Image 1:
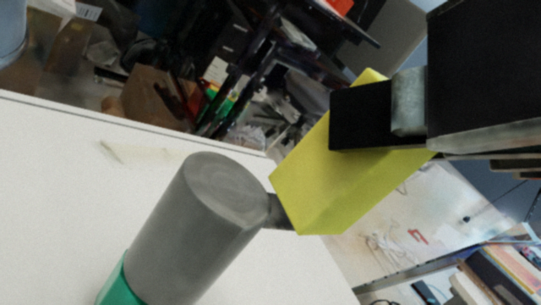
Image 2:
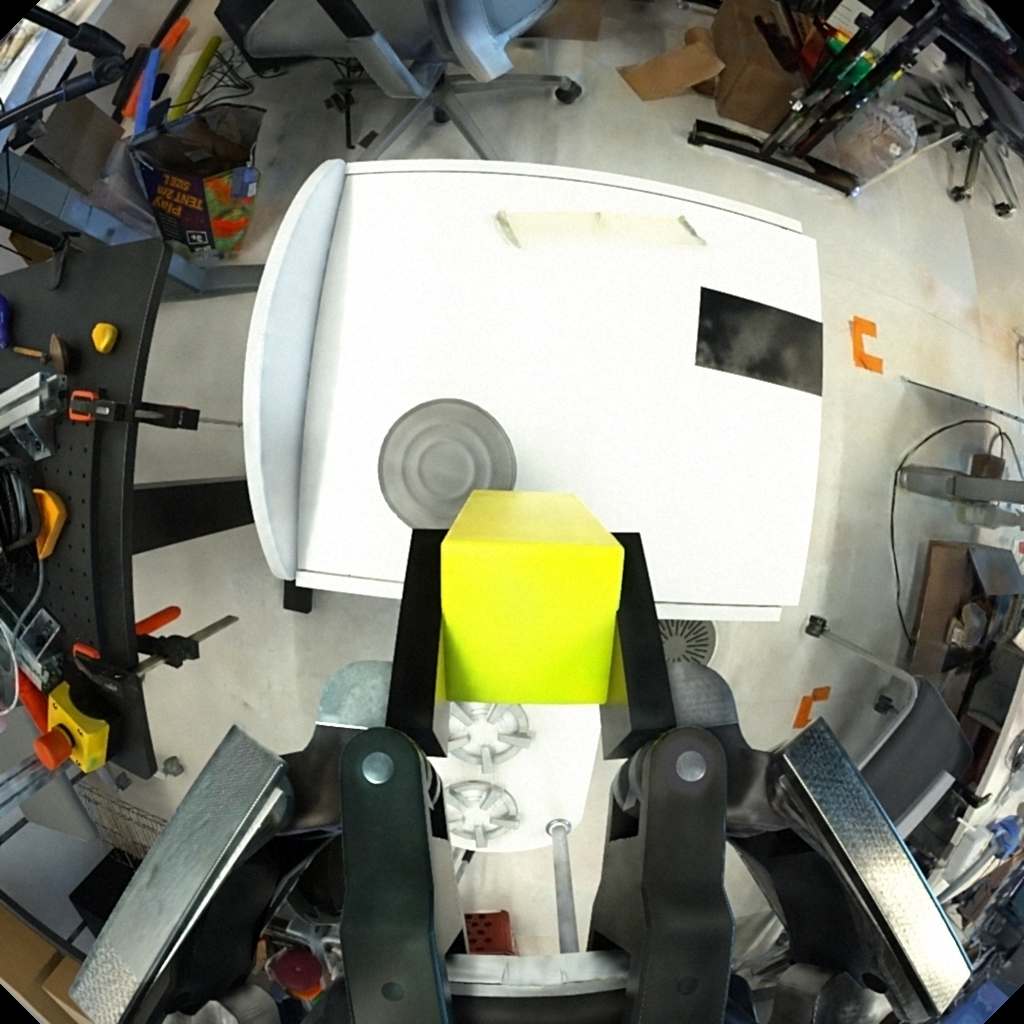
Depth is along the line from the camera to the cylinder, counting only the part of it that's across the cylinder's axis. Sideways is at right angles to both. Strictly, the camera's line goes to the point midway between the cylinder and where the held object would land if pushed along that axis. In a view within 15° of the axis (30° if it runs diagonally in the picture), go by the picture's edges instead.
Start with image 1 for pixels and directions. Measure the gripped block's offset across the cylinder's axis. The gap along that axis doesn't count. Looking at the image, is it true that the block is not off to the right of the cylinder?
No
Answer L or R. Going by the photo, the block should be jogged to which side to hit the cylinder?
L
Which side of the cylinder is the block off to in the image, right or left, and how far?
Right, 30 mm
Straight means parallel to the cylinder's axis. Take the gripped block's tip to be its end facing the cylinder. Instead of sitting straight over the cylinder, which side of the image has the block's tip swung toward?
Left
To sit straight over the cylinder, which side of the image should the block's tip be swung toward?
Right
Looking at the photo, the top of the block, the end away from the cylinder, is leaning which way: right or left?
right
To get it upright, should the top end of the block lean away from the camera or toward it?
away
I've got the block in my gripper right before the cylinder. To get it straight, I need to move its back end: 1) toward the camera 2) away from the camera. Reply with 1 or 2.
2
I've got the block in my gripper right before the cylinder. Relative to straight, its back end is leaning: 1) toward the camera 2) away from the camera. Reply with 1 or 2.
1
